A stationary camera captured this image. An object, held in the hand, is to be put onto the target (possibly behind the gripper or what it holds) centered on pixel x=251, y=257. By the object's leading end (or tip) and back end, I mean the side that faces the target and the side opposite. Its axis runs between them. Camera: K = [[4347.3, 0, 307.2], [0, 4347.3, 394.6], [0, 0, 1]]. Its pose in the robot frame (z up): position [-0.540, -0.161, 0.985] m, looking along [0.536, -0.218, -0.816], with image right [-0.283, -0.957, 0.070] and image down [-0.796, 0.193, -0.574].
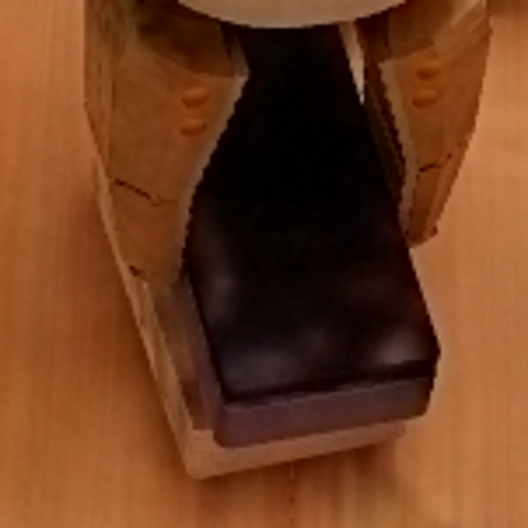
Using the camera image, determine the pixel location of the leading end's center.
(266, 240)

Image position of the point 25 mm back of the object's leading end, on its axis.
(274, 189)

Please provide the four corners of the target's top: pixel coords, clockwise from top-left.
(91, 130), (305, 90), (416, 390), (193, 435)

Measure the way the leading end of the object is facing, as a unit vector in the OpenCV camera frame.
[-0.10, 0.53, 0.85]

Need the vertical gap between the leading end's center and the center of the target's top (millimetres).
12.6 mm

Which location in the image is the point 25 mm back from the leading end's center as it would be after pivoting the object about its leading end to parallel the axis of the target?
(271, 184)

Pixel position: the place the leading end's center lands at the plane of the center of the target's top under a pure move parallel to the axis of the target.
(263, 268)

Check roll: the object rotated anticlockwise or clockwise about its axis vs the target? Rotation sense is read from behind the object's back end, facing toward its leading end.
Clockwise

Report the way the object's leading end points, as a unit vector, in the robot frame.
[0.06, 0.01, -1.00]

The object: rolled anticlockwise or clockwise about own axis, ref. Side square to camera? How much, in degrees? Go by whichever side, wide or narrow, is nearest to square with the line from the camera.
Anticlockwise, 22 degrees

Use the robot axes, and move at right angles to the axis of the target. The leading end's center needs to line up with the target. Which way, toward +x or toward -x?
+x

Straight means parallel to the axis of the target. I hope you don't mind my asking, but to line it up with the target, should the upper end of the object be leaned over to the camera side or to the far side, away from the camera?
Far side

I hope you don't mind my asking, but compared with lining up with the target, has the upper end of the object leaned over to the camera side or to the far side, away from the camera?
Camera side

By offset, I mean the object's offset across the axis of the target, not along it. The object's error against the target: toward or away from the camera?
Toward

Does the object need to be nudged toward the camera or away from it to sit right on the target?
Away from it

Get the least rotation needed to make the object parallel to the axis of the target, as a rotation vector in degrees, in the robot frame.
[-1, 4, 0]

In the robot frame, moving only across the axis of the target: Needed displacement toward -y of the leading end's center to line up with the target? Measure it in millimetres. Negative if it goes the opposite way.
-2.3

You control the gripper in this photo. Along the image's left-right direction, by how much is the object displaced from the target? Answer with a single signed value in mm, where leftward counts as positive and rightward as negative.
-3.6 mm
